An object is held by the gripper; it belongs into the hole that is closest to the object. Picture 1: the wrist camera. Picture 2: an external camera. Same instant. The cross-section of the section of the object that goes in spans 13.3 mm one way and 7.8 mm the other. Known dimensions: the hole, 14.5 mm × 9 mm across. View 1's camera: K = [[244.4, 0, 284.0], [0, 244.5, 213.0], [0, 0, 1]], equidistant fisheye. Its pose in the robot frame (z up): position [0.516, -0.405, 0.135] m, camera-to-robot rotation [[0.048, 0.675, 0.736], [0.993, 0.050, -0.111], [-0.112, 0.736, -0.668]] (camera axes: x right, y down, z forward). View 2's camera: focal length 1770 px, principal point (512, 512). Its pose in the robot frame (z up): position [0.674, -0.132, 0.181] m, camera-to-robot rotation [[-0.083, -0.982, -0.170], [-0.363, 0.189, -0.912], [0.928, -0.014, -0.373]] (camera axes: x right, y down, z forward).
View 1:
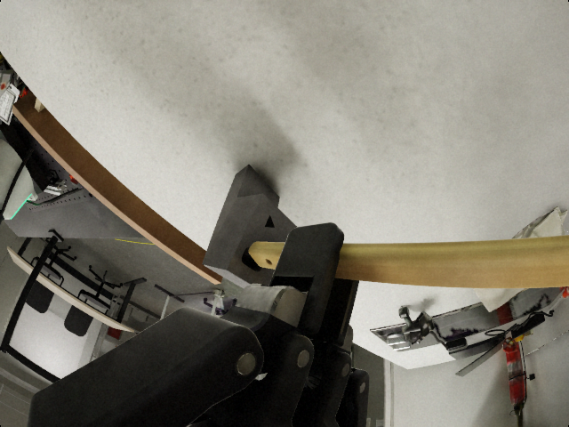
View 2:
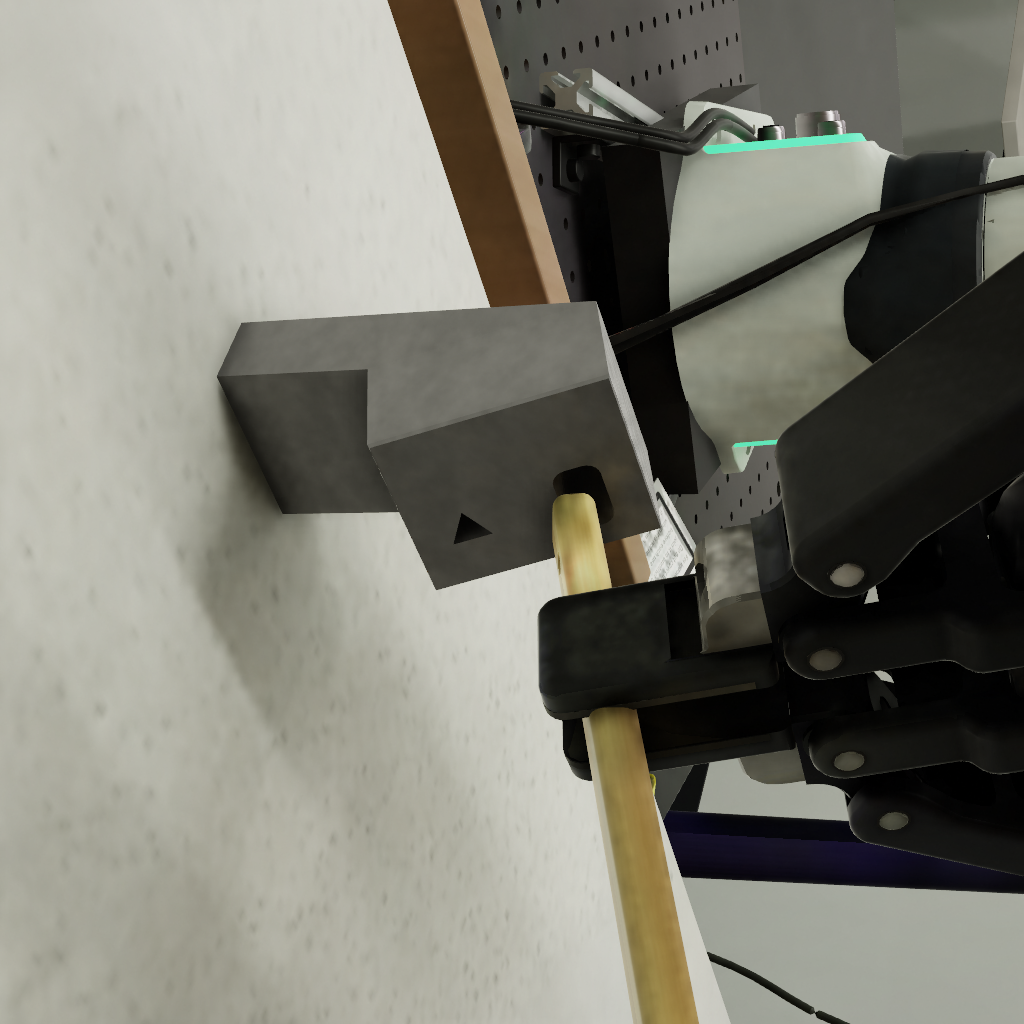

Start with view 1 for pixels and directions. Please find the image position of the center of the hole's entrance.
(253, 259)
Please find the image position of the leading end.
(256, 254)
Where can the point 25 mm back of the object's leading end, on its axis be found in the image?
(292, 257)
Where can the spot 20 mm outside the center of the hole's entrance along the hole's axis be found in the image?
(282, 263)
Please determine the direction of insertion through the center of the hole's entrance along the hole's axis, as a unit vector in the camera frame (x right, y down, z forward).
[-0.73, 0.05, 0.68]
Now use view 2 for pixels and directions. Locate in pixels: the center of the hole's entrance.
(583, 498)
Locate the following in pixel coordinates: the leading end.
(572, 513)
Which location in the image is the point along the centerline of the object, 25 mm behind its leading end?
(589, 610)
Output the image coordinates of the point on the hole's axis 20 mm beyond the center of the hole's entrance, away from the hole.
(594, 570)
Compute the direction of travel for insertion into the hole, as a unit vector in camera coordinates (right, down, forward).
[-0.06, -0.64, 0.77]
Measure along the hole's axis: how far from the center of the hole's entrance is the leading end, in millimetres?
1.9 mm
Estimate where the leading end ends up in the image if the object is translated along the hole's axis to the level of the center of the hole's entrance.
(571, 507)
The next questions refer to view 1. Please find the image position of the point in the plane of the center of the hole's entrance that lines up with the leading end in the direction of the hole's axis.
(253, 253)
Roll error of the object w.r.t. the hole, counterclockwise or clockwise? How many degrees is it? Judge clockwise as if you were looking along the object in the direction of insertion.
17° clockwise
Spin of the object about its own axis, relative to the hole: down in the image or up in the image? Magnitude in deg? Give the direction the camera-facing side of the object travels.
17° up
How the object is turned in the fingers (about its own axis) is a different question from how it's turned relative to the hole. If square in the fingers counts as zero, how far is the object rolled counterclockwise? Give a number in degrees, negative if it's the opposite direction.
-14
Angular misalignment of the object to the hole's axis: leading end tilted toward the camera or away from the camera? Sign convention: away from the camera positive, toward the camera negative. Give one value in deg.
4
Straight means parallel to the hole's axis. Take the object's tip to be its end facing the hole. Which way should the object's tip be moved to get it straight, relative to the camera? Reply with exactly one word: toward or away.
toward
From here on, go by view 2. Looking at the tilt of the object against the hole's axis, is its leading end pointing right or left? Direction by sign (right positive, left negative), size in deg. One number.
-2
